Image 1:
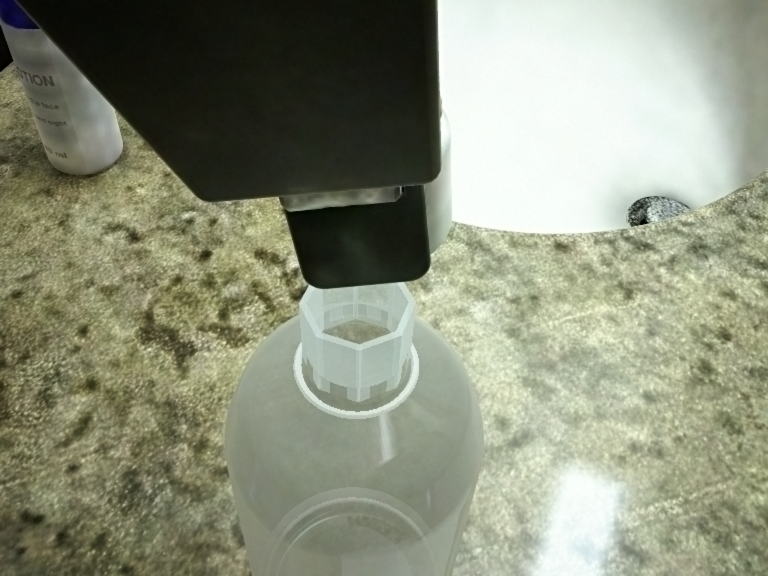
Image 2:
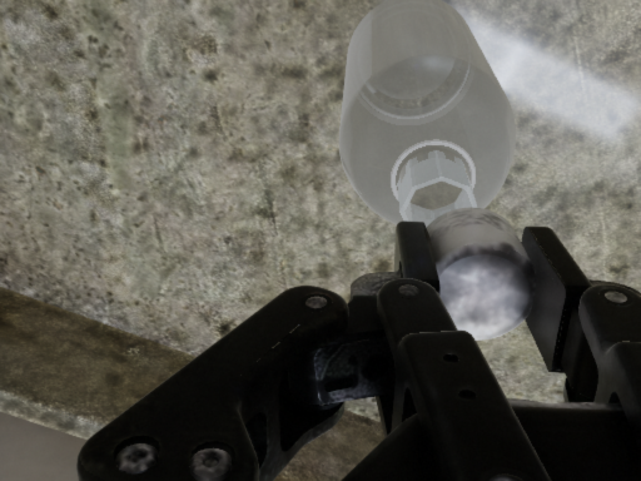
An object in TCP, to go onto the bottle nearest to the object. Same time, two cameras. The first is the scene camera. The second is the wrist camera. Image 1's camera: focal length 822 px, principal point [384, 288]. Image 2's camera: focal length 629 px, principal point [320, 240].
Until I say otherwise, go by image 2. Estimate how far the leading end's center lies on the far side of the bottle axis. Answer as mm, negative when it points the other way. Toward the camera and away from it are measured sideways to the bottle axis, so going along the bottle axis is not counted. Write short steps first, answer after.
Image 2: leading end at [467, 255], bottle at [439, 211]
Image 1: leading end at [376, 216], bottle at [357, 302]
Let g be the gap along the axis, d the offset away from image 2's camera, and s the offset to the right in image 2
s ≈ 5.2 mm
In image 2 it looks 13.1 mm out along the axis: 0.49 g + 0.87 d - 0.02 s = 13.1
In image 1 it looks 3.5 mm across the axis (right is positive): 0.96 d - 0.27 s = 3.5
Solving: g = 17.9 mm, d = 5.1 mm
Final answer: 5.1
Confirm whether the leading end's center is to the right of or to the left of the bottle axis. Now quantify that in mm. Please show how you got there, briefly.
Leading end at [467, 255], bottle at [439, 211]
Gap along the axis ≈ 17.9 mm
Pushed straight on, it lands at [459, 222]
Its miss has a component of 17.6 px right
Scale that way ≈ 3.42 px/mm
Offset = 17.6 / 3.42 = 5.1 mm
Final answer: Right, 5.1 mm
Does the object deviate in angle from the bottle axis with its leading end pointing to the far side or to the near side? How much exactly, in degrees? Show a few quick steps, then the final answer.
If it were straight, the object would be seen about 34° from end-on
It's seen about 28° from end-on
Its tail end leans 34 - 28 = 6° to the near side, so its leading end points to the far side
Final answer: Far side, 6 degrees
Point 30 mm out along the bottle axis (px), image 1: [357, 194]
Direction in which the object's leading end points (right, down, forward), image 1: [0.08, 0.64, 0.76]
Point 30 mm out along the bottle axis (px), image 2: [449, 268]
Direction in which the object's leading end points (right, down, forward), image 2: [0.06, -0.43, 0.90]
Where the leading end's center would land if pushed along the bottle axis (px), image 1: [374, 278]
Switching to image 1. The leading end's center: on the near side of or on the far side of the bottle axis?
Far side
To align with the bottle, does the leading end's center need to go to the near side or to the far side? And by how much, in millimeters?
Near side, 6.4 mm
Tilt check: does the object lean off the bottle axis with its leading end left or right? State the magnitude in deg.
Right, 6 degrees
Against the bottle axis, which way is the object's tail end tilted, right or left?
Left
